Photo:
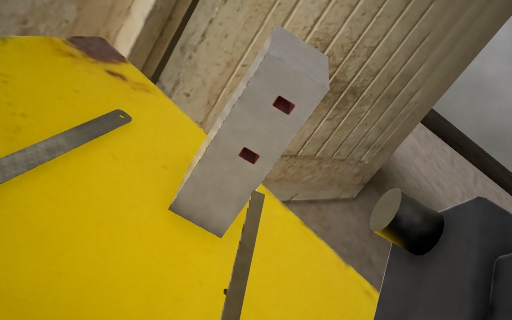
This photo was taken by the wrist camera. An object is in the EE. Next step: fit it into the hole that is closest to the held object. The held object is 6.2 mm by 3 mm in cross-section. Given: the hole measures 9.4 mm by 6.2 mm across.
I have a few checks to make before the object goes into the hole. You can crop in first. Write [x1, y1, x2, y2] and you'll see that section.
[200, 110, 340, 250]
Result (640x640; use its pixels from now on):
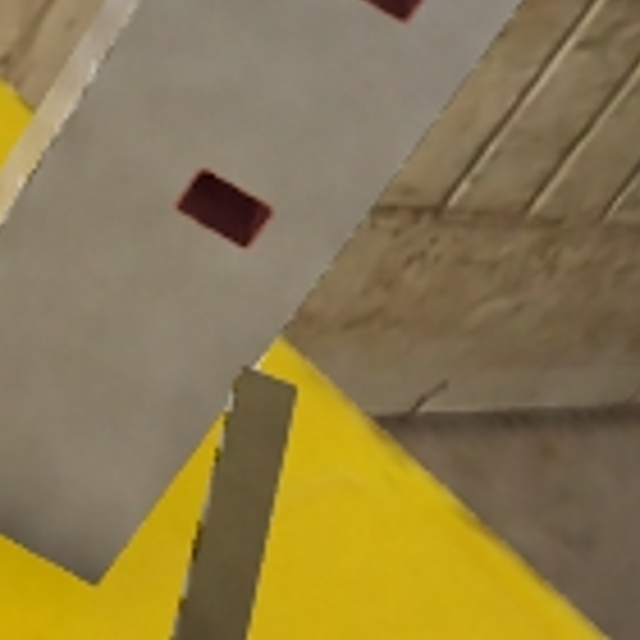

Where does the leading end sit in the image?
(266, 384)

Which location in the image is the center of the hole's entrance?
(224, 208)

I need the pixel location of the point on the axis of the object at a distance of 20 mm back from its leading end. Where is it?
(236, 513)

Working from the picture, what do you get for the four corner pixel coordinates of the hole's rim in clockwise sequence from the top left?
(202, 167), (273, 209), (245, 249), (175, 208)

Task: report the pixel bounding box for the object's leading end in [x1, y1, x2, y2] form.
[232, 362, 300, 406]

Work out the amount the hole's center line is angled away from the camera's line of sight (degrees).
29

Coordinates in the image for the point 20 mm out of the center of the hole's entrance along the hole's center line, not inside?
(200, 297)

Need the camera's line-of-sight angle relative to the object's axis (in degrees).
38

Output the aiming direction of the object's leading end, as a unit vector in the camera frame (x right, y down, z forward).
[0.14, -0.54, 0.83]

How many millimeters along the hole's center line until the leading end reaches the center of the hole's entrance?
34.8 mm

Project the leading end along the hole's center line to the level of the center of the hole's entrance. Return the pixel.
(299, 219)

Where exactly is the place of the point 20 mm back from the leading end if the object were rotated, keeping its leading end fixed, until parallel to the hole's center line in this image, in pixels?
(242, 500)

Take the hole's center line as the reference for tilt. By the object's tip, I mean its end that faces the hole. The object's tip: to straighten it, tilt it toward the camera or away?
Away, by 5°.

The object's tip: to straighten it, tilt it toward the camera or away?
Away, by 5°.

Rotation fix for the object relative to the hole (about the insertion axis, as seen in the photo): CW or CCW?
CW

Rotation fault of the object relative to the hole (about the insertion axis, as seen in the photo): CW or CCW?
CCW
